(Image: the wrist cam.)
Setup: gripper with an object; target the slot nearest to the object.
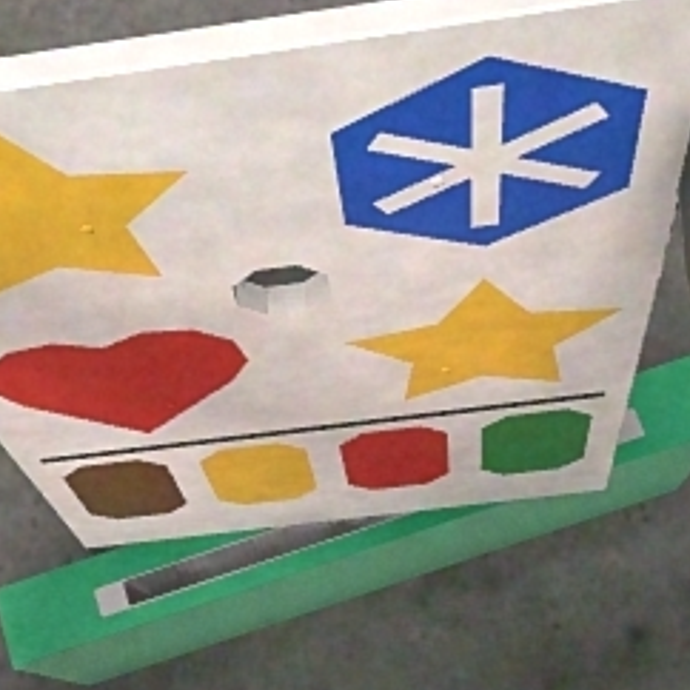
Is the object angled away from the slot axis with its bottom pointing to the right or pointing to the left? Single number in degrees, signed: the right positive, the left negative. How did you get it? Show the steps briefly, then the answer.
Bottom at [340, 509]
50 mm back along its center line: [301, 356]
If it were straight, that would be at [308, 427]
The difference has a component of 6.9 px to the left
At about 9.49 px/mm, that's 6.9 / 9.49 = 0.7 mm
Its back end leans asin(0.7 / 50) = 1° that way, so its bottom points to the right
Answer: 1

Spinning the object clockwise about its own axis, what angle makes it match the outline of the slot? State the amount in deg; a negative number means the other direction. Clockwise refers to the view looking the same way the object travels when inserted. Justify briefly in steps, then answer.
Across its bottom, its midline runs from [87, 538] to [602, 480]
Matched to the slot, that would run from [94, 590] to [586, 429]
So it's rolled about 12° clockwise
Answer: -12

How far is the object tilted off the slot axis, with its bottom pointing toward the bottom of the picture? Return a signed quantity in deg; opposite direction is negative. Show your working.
Bottom at [340, 509]
50 mm back along its center line: [301, 356]
If it were straight, that would be at [308, 427]
The difference has a component of 72.1 px toward the top of the picture
At about 9.2 px/mm, that's 72.1 / 9.2 = 7.8 mm
Its back end leans asin(7.8 / 50) = 9° that way, so its bottom points toward the bottom of the picture
Answer: 9
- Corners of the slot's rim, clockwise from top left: [122, 581], [605, 419], [615, 443], [129, 606]
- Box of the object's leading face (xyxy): [87, 469, 604, 548]
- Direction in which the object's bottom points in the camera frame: [0.14, 0.40, 0.91]

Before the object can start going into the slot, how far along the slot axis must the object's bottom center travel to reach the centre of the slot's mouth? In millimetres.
Can't tell exactly when looking along the axis: about 2 to 23 mm. A look from the side would help.
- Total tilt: 9 degrees
